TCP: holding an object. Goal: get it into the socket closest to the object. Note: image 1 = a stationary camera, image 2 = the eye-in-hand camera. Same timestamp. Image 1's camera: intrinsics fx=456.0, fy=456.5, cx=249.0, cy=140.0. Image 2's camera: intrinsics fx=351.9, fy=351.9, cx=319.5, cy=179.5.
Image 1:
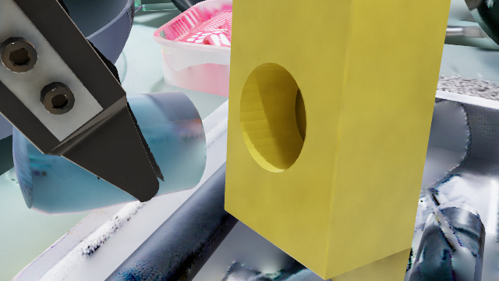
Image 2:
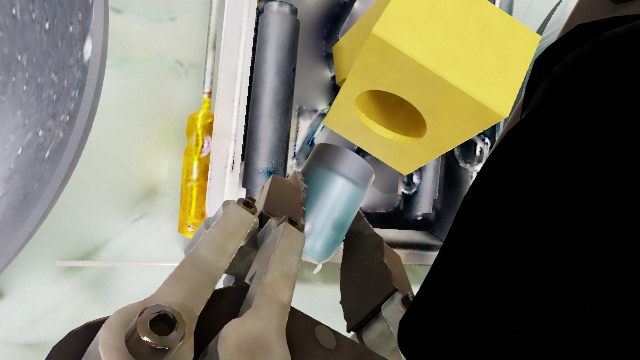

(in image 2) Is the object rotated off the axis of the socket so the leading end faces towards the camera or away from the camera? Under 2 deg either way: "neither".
neither

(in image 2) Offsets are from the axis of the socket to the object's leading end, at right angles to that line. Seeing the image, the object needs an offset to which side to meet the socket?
The right

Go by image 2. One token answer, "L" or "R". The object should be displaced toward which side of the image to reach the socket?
R

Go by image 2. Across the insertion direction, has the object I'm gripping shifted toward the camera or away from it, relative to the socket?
It has shifted away from the camera.
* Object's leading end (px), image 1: (182, 140)
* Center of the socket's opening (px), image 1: (269, 118)
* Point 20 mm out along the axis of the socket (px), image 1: (216, 123)
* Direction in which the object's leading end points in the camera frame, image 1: [0.81, -0.13, 0.57]
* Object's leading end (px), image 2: (344, 162)
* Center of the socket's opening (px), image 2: (389, 117)
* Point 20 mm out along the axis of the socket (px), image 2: (369, 152)
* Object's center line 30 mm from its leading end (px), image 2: (312, 220)
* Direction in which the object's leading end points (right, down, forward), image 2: [0.47, -0.83, 0.29]
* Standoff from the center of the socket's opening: 27.4 mm
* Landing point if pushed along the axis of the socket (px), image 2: (371, 115)
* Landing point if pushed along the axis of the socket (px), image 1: (256, 131)
